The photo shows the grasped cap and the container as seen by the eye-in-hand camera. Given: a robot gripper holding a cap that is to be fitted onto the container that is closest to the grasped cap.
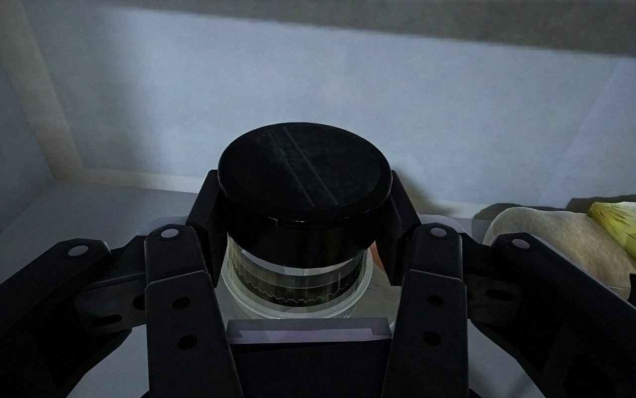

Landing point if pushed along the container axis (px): (302, 215)
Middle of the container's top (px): (299, 223)
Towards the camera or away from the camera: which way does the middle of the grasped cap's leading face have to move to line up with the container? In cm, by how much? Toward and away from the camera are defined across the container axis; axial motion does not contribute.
0.42 cm towards
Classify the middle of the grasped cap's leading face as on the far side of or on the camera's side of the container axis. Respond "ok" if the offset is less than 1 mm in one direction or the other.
Far side
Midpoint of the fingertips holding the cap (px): (302, 190)
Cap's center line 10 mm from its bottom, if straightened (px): (305, 185)
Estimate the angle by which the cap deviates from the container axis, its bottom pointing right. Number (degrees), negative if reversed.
0.2
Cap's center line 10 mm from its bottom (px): (304, 185)
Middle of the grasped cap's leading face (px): (303, 208)
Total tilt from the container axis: 0.2°
